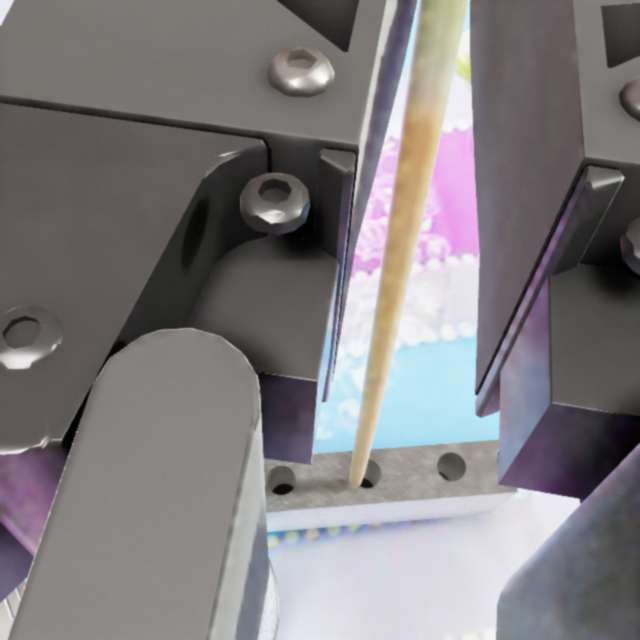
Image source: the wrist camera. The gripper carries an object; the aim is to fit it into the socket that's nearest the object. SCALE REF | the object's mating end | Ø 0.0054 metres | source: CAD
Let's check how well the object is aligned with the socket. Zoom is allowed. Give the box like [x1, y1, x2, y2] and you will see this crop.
[320, 430, 420, 530]
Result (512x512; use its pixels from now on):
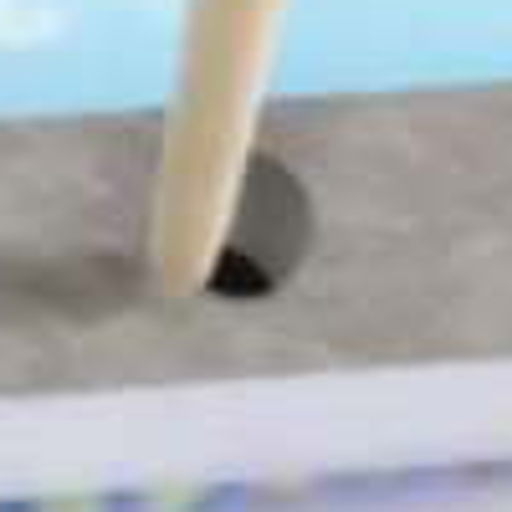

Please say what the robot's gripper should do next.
Tilt the object's top 7 deg down in the image, pivoting on its bottom. Shift the object 4 mm right and 4 mm up in the image. Then guide it straight in.

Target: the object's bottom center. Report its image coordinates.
[179, 271]

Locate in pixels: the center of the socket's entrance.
[239, 222]

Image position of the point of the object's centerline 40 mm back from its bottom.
[217, 58]

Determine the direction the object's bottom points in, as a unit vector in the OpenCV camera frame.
[-0.02, 0.51, 0.86]

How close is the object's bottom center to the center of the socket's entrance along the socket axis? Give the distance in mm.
Hard to tell from nearly end-on: roughly 0 to 10 mm. A side view would help.

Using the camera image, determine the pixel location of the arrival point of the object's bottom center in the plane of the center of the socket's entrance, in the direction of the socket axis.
[178, 275]
